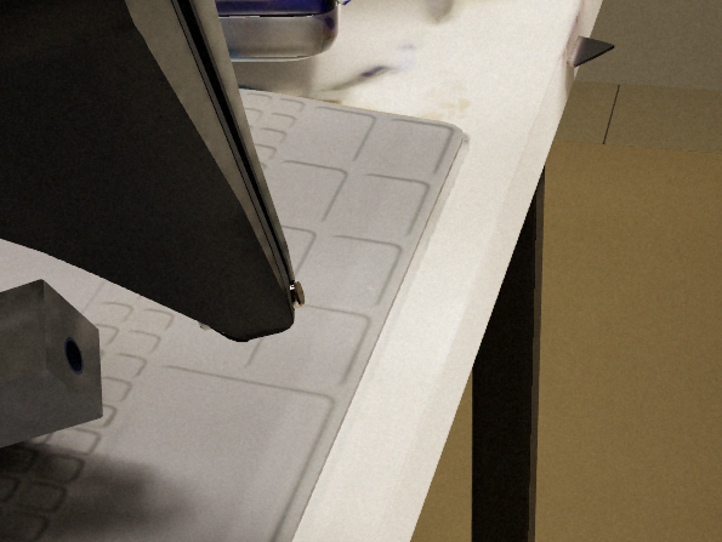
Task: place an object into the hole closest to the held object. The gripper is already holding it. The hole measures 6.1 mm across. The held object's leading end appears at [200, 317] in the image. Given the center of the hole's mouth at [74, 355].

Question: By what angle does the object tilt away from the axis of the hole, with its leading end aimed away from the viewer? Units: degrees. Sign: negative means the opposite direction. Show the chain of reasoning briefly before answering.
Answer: Leading end at [200, 317]
10 mm back along its center line: [251, 305]
If it were straight, that would be at [250, 302]
The difference has a component of 0.5 px away from the viewer
At about 1.7 px/mm, that's 0.5 / 1.7 = 0.3 mm
Its rear end leans asin(0.3 / 10) = 2° that way, so its leading end points toward the viewer
Answer: -2
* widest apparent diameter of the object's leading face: 28 px
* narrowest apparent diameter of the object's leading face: 9 px
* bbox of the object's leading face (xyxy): [194, 304, 205, 331]
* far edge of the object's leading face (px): [204, 316]
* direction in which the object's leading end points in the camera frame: [-0.94, 0.24, 0.26]
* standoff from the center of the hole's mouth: 26.2 mm
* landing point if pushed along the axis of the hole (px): [73, 356]
